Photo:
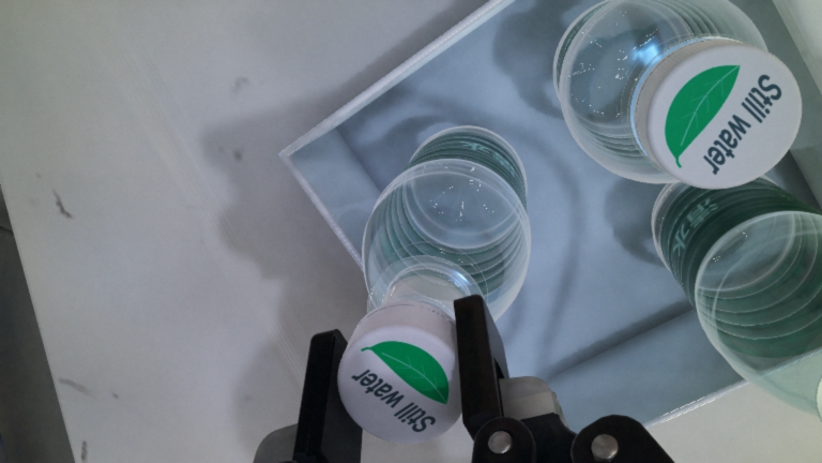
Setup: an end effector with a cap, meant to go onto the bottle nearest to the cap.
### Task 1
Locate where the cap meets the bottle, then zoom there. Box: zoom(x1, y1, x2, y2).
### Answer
zoom(290, 230, 500, 440)
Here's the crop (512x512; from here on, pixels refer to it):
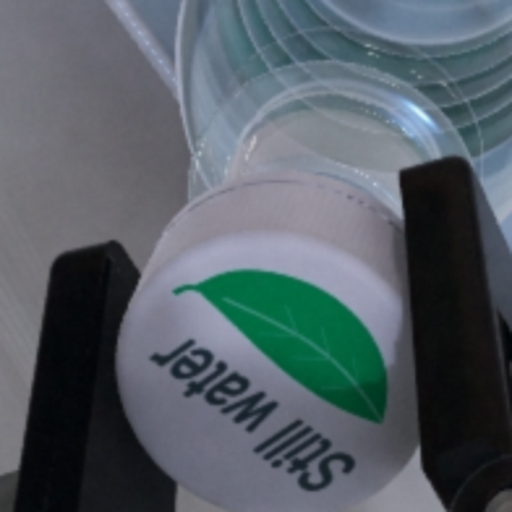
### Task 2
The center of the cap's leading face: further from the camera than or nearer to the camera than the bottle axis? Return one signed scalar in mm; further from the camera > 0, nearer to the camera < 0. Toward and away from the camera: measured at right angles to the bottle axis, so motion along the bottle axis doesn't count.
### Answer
4
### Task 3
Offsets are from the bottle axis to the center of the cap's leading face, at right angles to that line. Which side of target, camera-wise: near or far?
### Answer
Far.
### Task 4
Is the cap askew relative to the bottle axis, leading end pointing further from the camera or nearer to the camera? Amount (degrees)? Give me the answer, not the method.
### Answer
further, 3°
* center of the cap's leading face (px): [293, 312]
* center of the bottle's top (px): [311, 263]
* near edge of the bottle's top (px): [343, 162]
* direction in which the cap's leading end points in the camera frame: [0.14, -0.26, 0.96]
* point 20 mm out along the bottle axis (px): [281, 361]
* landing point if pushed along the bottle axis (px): [299, 293]
